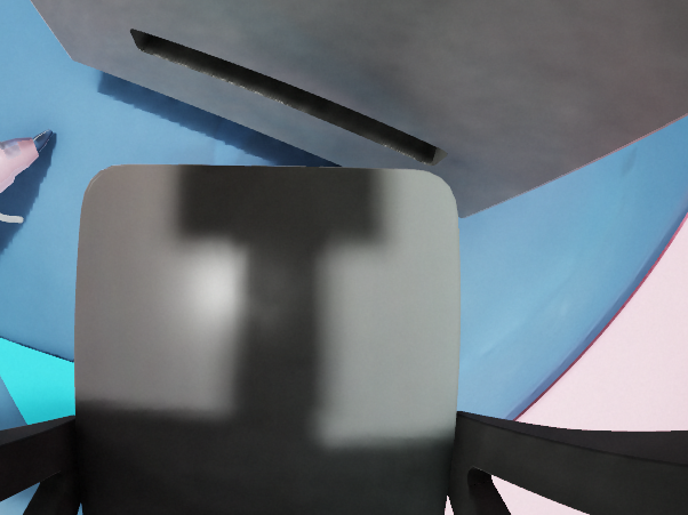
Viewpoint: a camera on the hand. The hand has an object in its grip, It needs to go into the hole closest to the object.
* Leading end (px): (271, 169)
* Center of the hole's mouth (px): (282, 93)
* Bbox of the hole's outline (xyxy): [128, 27, 450, 167]
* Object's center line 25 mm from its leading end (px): (269, 290)
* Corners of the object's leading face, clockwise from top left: (99, 161), (441, 167), (425, 178), (113, 172)
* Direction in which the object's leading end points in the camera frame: [0.02, -0.97, 0.22]
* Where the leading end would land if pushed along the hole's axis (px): (304, 94)
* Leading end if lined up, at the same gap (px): (248, 164)
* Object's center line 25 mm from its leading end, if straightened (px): (222, 279)
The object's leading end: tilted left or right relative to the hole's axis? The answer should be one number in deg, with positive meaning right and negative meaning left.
-22.2
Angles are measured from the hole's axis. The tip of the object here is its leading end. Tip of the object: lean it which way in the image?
Right
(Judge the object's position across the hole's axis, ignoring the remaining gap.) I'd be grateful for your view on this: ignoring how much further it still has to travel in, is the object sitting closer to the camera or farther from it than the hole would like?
closer
